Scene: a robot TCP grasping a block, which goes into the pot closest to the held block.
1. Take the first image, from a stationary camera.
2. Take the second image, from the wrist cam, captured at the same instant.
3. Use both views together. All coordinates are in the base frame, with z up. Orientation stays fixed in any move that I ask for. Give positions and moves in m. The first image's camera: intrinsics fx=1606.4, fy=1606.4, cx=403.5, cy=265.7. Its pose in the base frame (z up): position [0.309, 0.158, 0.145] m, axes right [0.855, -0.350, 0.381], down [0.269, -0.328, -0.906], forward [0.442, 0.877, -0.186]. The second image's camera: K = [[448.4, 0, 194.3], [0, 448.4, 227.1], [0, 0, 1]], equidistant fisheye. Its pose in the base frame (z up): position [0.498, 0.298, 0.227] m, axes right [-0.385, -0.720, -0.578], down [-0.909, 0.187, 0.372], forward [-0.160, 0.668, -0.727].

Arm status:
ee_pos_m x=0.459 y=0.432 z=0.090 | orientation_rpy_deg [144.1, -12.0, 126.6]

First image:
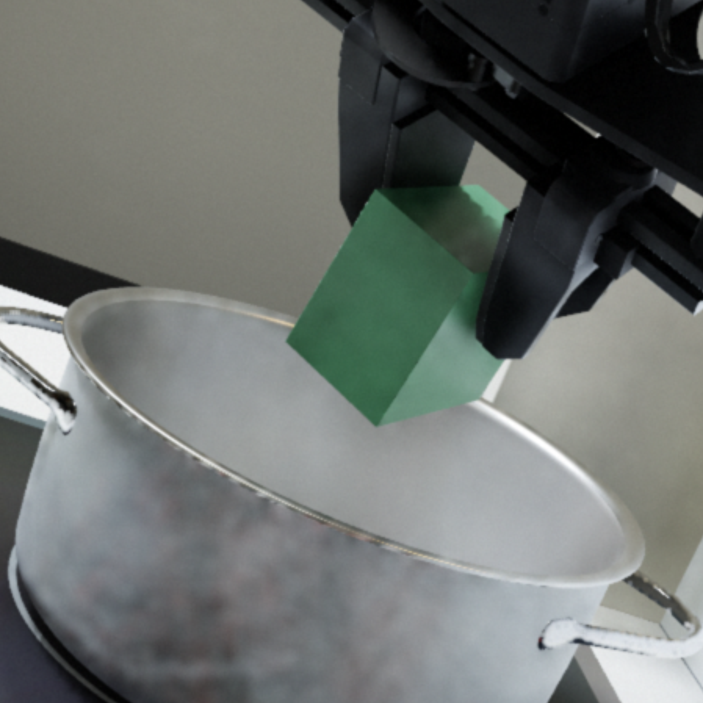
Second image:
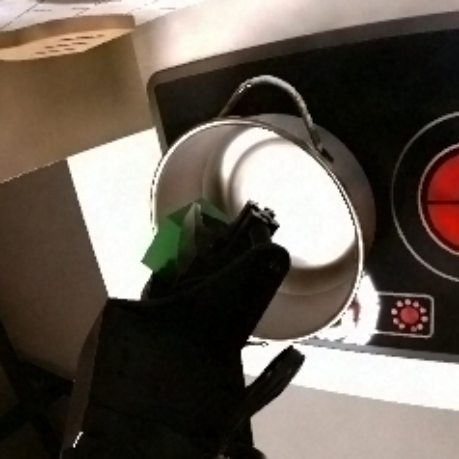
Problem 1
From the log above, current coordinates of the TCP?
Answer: x=0.459 y=0.432 z=0.090

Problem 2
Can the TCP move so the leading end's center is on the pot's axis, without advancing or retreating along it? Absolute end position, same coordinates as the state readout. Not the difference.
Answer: x=0.454 y=0.425 z=0.090
